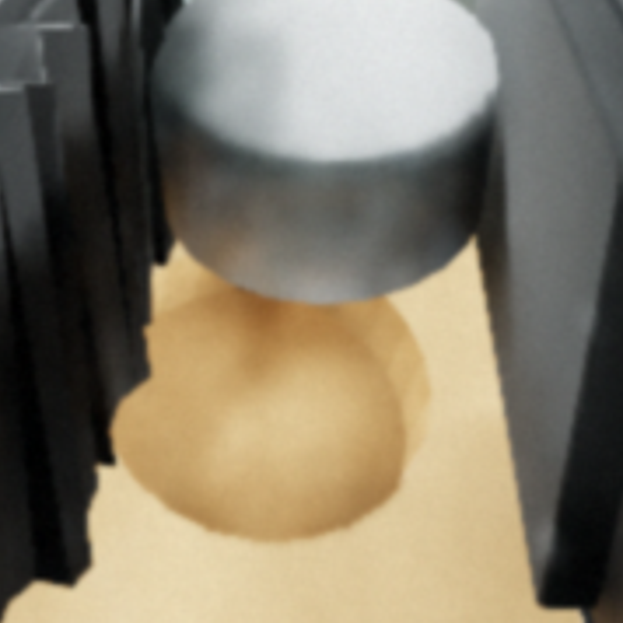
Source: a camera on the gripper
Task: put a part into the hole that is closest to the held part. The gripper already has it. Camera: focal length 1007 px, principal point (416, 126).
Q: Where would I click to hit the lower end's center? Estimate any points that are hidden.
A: (325, 192)

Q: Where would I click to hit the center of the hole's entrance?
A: (272, 375)

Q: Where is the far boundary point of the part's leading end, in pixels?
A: (360, 101)

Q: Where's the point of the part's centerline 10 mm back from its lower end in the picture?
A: (327, 90)

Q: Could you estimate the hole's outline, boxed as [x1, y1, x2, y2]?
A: [97, 242, 431, 542]

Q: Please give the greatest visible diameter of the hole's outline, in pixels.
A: 337

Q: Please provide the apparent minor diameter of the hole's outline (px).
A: 296

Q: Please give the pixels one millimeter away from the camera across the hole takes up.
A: 9.8

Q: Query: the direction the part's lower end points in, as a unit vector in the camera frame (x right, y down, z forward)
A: [-0.07, 0.78, 0.62]

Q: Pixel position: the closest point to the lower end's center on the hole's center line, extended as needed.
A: (322, 234)

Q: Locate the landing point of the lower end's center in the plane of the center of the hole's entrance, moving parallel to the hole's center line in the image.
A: (276, 335)

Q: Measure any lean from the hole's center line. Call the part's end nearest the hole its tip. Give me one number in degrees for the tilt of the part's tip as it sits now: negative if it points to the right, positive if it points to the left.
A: -13°

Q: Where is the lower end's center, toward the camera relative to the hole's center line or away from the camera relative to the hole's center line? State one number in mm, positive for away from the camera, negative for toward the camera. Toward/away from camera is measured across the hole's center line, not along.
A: 4.2

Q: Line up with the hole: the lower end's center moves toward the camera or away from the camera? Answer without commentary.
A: Toward

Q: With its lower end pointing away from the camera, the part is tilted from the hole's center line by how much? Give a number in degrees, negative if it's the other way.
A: -4

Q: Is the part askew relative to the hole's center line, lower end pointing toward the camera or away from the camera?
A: Toward

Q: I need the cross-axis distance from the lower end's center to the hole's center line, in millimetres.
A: 4.3
